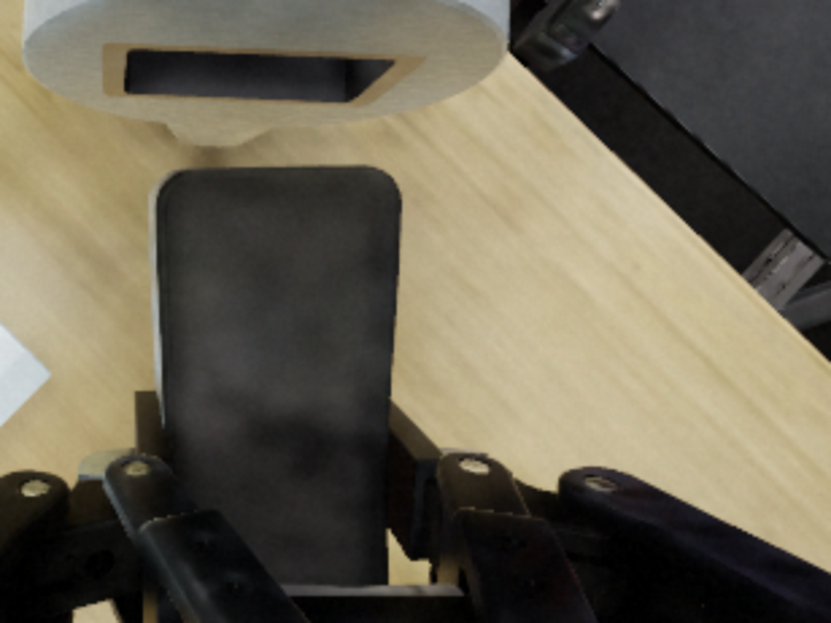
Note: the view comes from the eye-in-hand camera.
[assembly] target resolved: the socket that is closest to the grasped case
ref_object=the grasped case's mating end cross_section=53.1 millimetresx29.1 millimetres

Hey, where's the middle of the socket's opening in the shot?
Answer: (248, 78)

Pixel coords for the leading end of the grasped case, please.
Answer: (266, 164)

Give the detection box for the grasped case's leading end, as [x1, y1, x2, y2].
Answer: [166, 160, 377, 168]

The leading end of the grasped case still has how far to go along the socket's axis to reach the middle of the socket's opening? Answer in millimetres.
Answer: 20.4 mm

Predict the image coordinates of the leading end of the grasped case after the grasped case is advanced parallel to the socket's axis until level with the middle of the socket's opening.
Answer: (269, 75)

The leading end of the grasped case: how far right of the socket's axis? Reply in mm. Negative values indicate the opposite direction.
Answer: +4.9

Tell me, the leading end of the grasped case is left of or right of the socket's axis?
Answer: right

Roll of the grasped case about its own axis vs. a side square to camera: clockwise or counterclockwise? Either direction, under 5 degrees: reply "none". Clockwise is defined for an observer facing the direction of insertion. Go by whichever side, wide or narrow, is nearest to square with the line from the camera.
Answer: clockwise

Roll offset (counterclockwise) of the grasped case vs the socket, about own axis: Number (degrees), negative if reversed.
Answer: +0.1

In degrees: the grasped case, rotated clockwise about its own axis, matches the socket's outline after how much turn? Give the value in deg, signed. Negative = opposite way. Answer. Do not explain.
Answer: +0.1

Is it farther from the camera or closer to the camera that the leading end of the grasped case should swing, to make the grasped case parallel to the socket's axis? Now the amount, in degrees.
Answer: farther, 7.6 degrees

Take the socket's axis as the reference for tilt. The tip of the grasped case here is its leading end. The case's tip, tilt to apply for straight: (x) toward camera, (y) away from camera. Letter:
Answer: y
